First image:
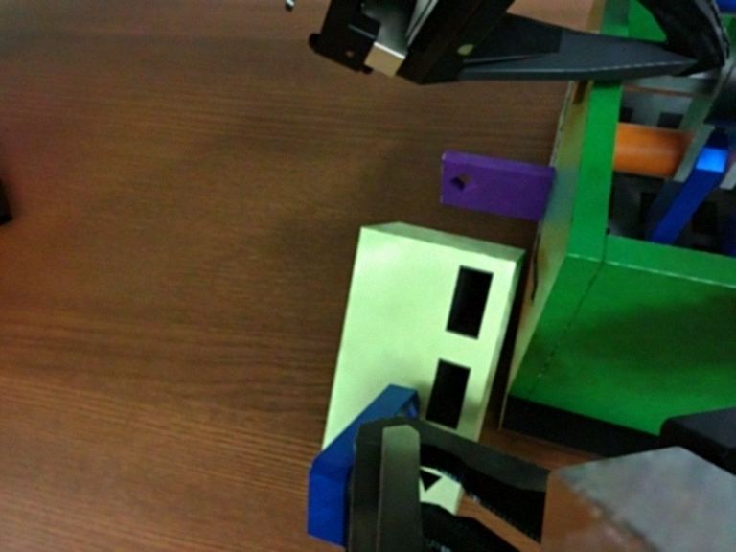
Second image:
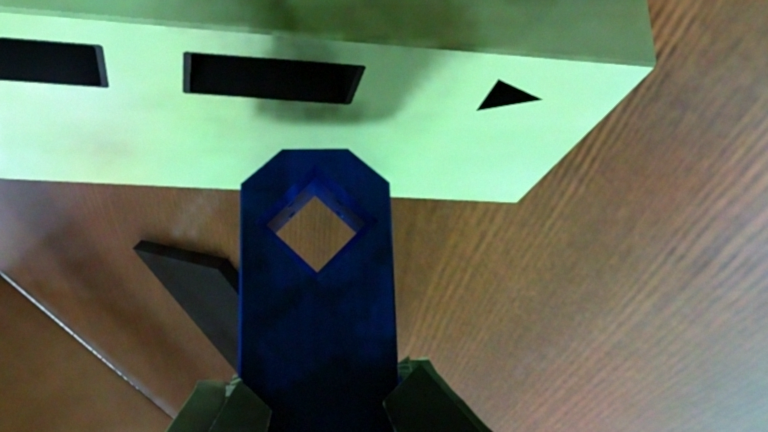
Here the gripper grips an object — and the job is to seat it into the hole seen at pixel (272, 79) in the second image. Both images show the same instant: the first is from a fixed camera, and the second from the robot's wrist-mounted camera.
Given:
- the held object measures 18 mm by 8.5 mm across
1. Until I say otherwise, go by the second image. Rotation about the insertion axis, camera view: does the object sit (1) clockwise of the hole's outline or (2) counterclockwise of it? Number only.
2

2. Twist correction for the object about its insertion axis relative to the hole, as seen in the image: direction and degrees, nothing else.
clockwise 8°

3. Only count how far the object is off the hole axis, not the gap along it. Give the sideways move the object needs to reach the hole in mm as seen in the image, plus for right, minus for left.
-5.1 mm

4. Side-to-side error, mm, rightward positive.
5.1 mm

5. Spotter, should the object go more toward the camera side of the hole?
Yes

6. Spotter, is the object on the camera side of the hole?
No
